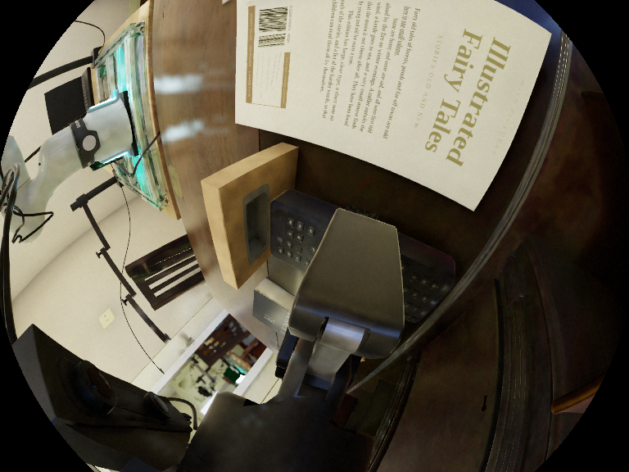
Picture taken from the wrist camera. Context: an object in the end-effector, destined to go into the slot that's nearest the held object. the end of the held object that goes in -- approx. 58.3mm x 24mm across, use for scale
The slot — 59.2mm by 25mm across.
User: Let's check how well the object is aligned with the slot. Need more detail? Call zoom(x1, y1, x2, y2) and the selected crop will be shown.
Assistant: zoom(190, 80, 460, 350)
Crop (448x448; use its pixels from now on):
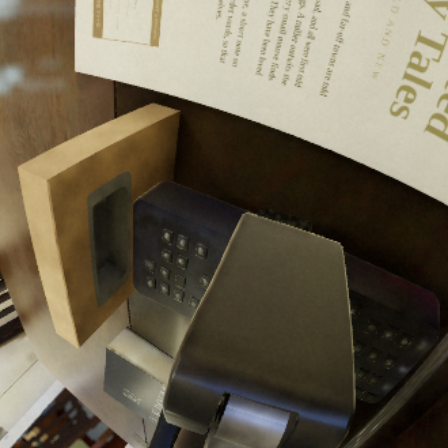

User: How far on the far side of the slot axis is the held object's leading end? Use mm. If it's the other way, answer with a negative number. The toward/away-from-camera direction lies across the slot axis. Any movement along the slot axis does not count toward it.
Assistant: 1.4

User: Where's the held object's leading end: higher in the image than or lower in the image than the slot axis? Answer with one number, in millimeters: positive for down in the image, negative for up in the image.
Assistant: -10.8

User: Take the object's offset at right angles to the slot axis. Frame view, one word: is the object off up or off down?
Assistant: up

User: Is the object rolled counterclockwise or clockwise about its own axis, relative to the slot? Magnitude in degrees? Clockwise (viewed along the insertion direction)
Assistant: clockwise, 1°

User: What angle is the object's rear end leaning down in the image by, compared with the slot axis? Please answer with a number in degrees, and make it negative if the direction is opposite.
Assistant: -1

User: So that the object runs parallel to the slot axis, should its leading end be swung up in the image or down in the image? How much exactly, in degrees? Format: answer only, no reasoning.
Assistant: up, 1°
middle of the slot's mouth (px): (112, 244)
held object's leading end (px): (144, 236)
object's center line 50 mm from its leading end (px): (238, 278)
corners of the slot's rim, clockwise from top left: (91, 207), (127, 182), (128, 271), (99, 298)
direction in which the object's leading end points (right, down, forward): [-0.88, -0.40, 0.27]
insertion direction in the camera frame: [-0.87, -0.41, 0.27]
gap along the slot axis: 13.6 mm
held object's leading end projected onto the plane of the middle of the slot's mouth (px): (123, 225)
